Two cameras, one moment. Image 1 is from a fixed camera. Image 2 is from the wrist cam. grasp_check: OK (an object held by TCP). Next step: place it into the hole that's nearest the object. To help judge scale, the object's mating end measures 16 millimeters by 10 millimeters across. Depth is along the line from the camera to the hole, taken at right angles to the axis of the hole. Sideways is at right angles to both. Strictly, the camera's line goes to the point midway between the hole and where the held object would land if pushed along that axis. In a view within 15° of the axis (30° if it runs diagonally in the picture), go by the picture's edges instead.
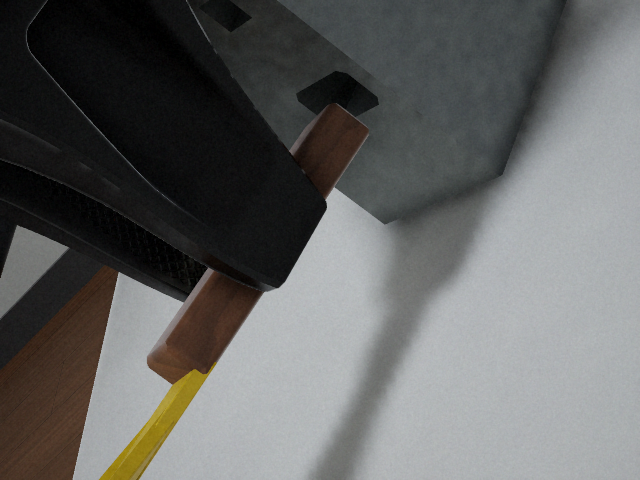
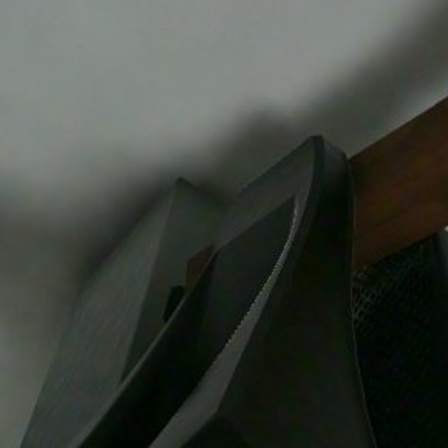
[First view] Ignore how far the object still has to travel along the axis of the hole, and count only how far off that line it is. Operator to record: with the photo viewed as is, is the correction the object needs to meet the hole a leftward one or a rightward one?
Leftward

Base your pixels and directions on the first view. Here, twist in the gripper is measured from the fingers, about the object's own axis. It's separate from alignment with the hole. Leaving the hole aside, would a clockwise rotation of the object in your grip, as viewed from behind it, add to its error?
No

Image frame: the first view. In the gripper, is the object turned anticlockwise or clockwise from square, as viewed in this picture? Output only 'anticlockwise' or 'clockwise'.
anticlockwise

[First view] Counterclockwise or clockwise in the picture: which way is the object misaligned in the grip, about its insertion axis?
counterclockwise

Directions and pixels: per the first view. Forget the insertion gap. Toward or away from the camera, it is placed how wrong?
Too much toward the camera

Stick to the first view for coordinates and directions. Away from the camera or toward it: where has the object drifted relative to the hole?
Toward it

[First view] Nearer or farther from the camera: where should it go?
farther

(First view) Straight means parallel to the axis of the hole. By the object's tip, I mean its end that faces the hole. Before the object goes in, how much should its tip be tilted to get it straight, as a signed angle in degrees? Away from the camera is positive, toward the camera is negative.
+4°

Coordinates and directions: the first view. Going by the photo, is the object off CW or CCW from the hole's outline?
It's off 12° CCW.

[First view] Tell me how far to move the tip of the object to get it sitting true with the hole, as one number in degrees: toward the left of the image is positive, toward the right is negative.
9°

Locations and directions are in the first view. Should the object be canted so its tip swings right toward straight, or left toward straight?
Left

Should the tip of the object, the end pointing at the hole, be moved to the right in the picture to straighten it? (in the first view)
No
